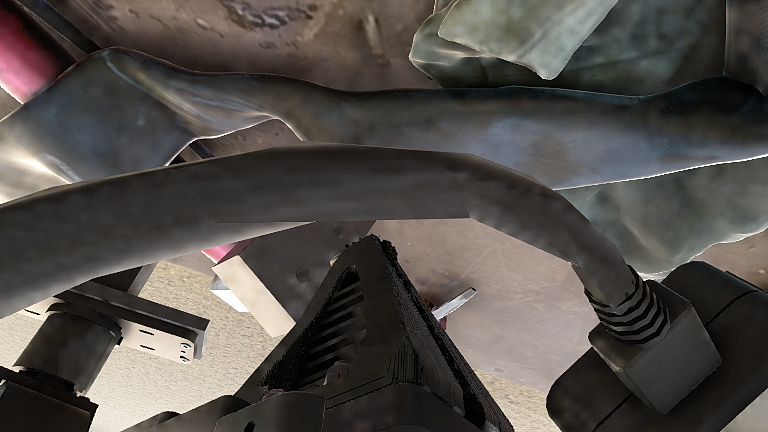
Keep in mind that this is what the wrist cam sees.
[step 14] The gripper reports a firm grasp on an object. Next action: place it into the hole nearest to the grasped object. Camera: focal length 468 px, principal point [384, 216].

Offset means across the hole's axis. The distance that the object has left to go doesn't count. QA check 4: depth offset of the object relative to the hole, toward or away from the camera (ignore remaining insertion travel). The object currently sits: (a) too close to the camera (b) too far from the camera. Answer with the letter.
a
